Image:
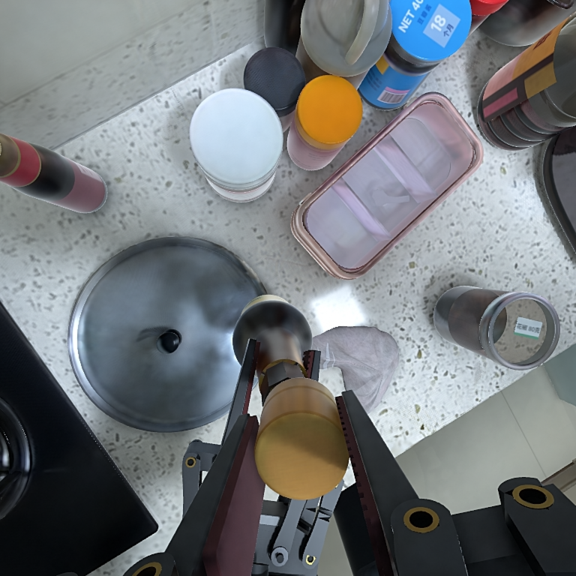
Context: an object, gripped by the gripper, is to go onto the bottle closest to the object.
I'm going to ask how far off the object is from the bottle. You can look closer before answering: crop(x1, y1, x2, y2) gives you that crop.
crop(190, 300, 400, 510)
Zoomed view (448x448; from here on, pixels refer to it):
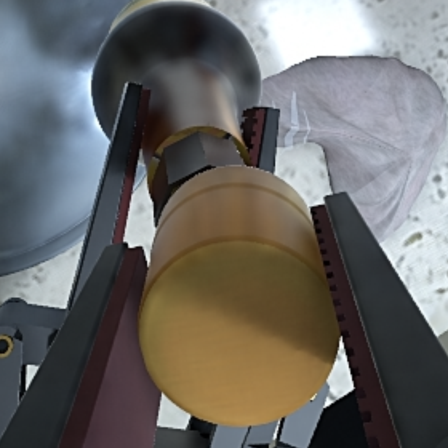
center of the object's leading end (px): (236, 241)
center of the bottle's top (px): (211, 219)
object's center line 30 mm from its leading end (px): (238, 328)
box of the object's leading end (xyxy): [156, 164, 316, 315]
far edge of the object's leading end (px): (257, 313)
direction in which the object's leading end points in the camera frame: [0.02, -0.14, 0.99]
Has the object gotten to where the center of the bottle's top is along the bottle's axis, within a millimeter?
no
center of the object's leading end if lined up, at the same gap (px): (228, 284)
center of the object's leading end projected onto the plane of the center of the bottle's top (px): (217, 183)
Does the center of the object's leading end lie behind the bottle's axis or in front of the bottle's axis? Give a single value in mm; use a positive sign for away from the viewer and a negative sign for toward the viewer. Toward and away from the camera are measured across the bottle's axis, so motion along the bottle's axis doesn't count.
-8.4
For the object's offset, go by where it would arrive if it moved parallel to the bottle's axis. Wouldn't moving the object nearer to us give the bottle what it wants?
No
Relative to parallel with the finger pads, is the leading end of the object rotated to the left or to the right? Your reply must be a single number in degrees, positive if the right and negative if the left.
0.1
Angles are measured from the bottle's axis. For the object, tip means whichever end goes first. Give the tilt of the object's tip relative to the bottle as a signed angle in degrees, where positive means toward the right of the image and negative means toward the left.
+7.7°
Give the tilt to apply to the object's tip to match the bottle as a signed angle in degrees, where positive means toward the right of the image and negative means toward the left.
-7.7°
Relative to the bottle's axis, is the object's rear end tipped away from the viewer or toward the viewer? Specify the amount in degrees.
away, 1.1°
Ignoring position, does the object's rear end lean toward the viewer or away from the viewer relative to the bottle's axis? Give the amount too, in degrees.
away, 1.1°
